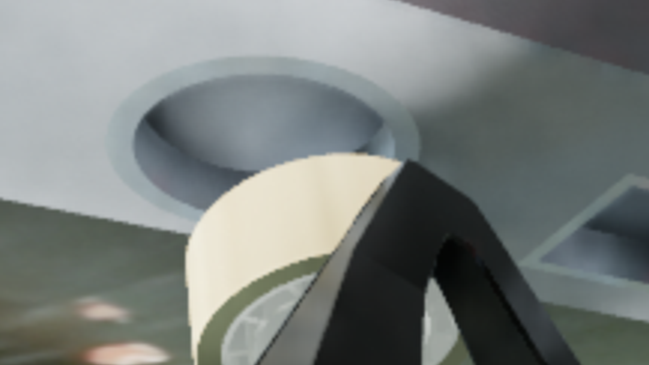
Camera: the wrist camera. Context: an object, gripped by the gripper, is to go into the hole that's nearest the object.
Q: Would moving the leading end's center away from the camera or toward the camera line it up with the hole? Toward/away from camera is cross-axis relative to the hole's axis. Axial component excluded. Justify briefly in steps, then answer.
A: Leading end at (324, 249), hole at (264, 154)
Gap along the axis ≈ 18.8 mm
Pushed straight in, it lands at (322, 147)
Its miss has a component of 6.6 px toward the camera
Scale that way ≈ 3.39 px/mm
Offset = 6.6 / 3.39 = 1.9 mm
So: away
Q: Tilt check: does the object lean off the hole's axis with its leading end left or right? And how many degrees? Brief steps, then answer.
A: Leading end at (324, 249)
10 mm back along its center line: (334, 301)
If it were straight, that would be at (324, 308)
The difference has a component of 9.4 px right
At about 6.79 px/mm, that's 9.4 / 6.79 = 1.4 mm
Its tail end leans asin(1.4 / 10) = 8° that way, so its leading end points left
So: left, 8 degrees
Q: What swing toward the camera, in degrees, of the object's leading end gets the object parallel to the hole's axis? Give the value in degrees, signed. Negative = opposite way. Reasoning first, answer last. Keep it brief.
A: If it were straight, the object would be seen about 62° from end-on
It's seen about 51° from end-on
Its tail end leans 62 - 51 = 11° toward the camera, so its leading end points away from the camera
So: 11
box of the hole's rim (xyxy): [132, 74, 393, 219]
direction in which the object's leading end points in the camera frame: [-0.17, -0.69, 0.70]
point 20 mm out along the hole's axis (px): (262, 262)
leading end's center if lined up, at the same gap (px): (262, 255)
